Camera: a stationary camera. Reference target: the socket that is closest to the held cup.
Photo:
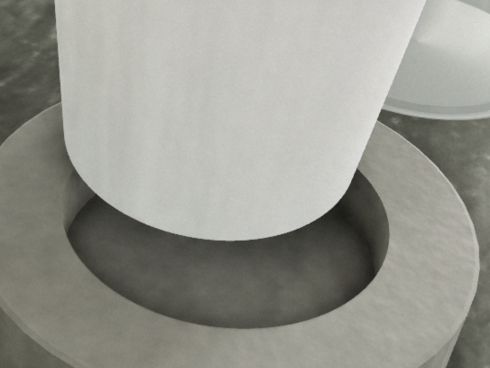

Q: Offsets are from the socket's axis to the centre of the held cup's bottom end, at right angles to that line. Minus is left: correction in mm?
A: 5.4 mm
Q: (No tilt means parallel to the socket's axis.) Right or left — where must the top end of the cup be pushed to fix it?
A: It must be pushed to the left.
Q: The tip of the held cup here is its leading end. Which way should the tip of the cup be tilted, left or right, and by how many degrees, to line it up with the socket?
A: Right, 2.3 degrees
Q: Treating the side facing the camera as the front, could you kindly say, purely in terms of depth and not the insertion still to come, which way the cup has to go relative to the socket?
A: Toward the front
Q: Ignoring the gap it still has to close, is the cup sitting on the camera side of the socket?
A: No
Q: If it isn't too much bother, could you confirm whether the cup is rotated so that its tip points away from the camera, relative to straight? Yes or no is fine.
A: Yes
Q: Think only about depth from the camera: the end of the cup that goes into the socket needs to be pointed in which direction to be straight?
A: Toward the camera
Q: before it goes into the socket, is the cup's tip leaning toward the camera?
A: no
